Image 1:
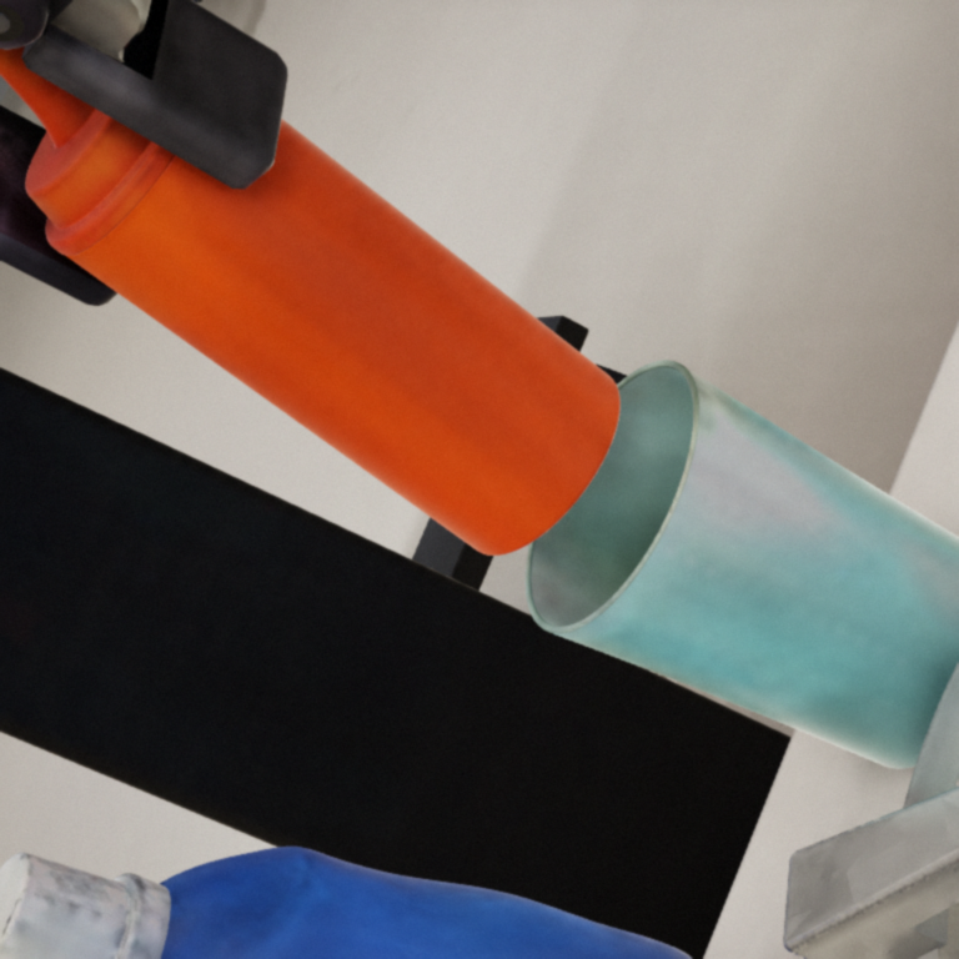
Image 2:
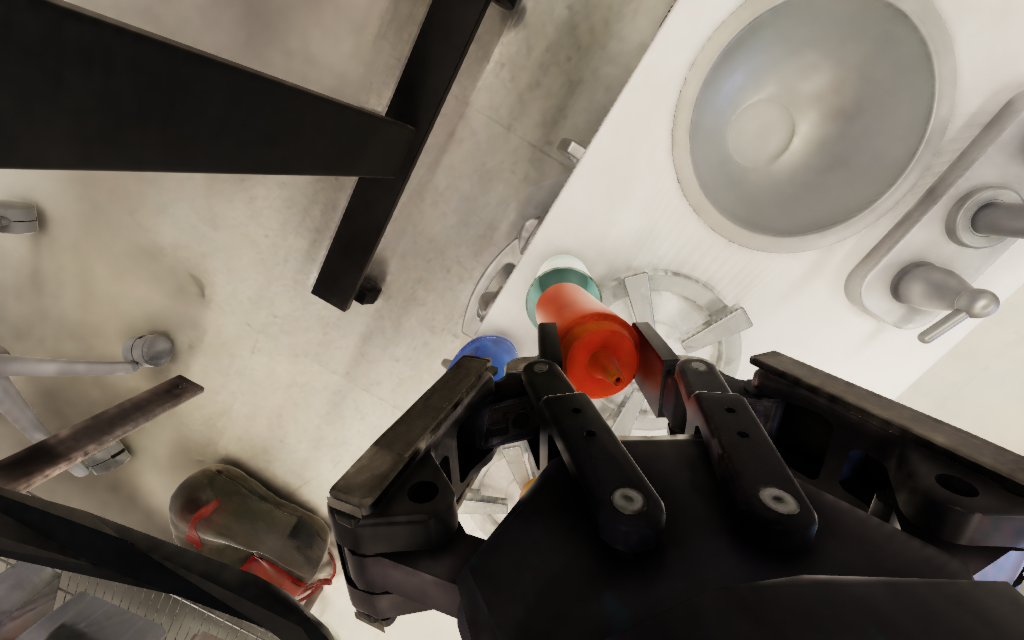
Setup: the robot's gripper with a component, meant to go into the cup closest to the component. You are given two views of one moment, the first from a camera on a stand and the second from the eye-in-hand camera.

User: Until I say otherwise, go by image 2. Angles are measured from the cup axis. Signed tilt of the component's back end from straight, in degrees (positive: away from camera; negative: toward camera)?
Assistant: -5°
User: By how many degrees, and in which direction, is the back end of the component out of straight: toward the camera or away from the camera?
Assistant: 5°, toward the camera
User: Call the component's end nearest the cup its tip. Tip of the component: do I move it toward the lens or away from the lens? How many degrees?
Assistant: Toward the lens, 5°
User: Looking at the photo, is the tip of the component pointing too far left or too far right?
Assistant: It's pointing too far left.
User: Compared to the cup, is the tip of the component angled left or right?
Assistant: Left.
